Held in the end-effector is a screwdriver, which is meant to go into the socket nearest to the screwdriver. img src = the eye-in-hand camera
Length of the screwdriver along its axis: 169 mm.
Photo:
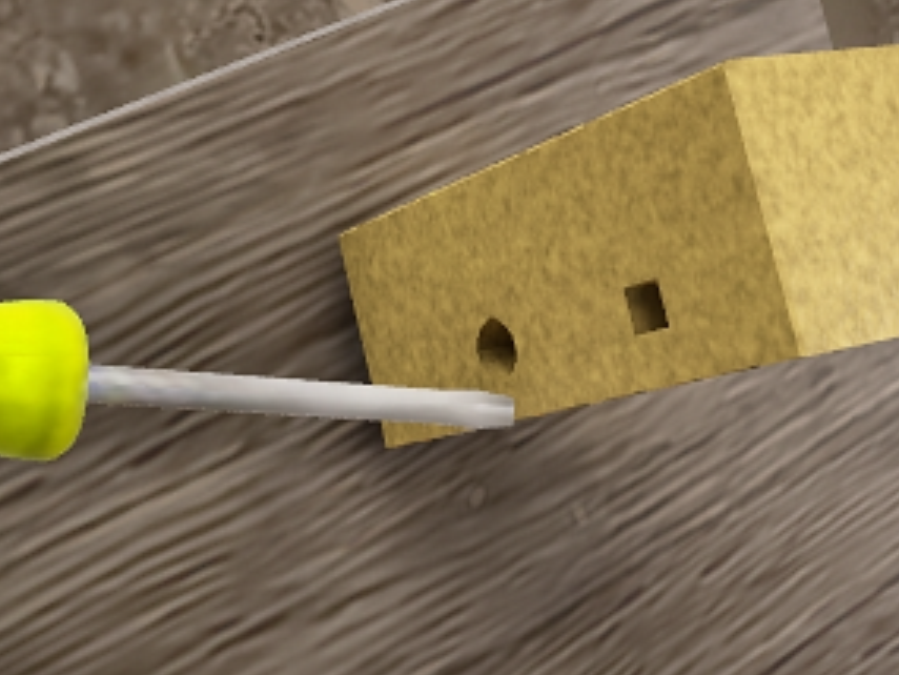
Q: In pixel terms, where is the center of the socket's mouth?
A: (496,350)
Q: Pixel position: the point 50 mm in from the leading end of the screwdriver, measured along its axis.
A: (228,393)
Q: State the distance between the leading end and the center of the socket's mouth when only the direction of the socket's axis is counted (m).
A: 0.0005 m
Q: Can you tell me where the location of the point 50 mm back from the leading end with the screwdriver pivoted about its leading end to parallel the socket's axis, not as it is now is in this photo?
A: (231,472)
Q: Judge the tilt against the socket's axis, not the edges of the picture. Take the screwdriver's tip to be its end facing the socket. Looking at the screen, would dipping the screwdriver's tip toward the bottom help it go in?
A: No
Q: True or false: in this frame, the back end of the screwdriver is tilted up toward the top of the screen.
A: True
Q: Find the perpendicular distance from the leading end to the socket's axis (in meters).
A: 0.0098 m
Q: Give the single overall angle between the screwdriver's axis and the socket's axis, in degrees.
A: 13°
